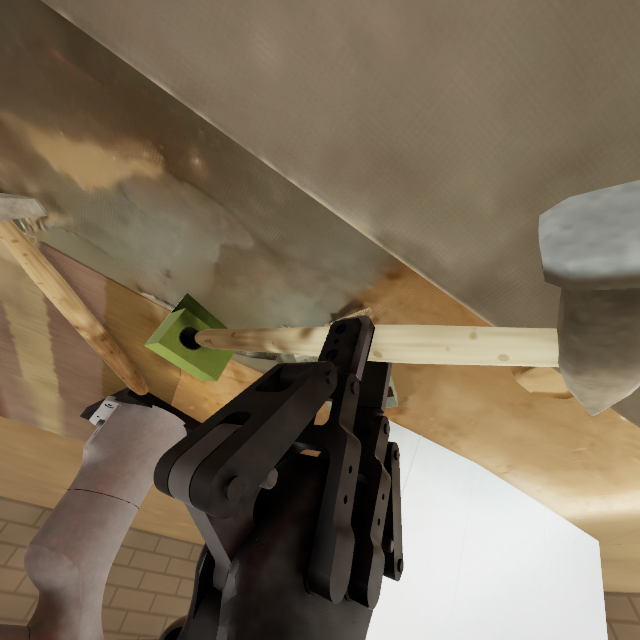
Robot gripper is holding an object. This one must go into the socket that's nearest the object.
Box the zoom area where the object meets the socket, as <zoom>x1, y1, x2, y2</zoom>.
<zoom>150, 290, 250, 390</zoom>
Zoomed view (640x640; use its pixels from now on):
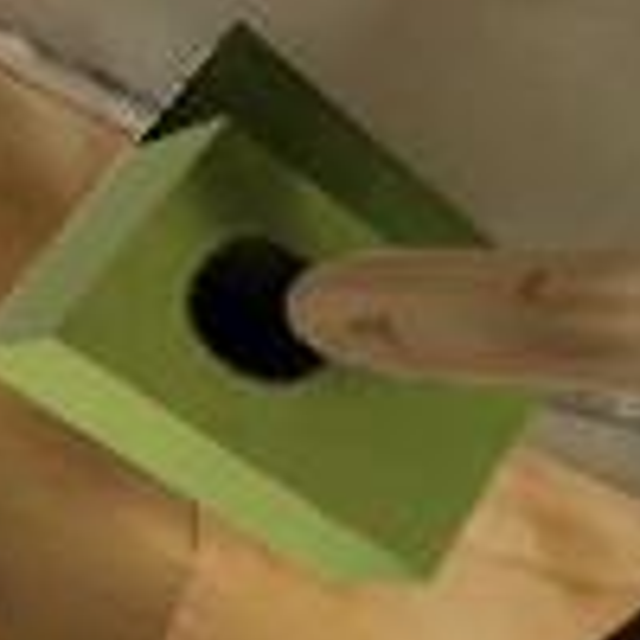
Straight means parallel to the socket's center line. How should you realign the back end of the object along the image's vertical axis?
Tilt it up
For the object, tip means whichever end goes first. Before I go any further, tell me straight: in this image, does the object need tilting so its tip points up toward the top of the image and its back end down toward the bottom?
No
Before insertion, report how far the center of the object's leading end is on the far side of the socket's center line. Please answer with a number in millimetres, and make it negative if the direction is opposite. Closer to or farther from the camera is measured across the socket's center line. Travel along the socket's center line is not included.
6.0
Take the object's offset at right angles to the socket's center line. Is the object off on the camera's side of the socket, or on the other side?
the other side
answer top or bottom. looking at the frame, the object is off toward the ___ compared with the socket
bottom
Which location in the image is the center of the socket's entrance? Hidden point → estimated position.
x=266, y=312
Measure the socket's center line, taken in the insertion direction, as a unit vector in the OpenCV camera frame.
[-0.76, 0.13, 0.64]
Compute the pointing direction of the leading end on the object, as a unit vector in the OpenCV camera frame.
[-0.77, 0.03, 0.64]
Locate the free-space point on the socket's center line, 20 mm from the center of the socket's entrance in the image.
x=326, y=301
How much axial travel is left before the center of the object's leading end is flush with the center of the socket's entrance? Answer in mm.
9.5 mm
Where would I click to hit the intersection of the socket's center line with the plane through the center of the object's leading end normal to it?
x=294, y=307
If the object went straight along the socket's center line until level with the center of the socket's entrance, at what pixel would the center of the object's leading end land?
x=305, y=316
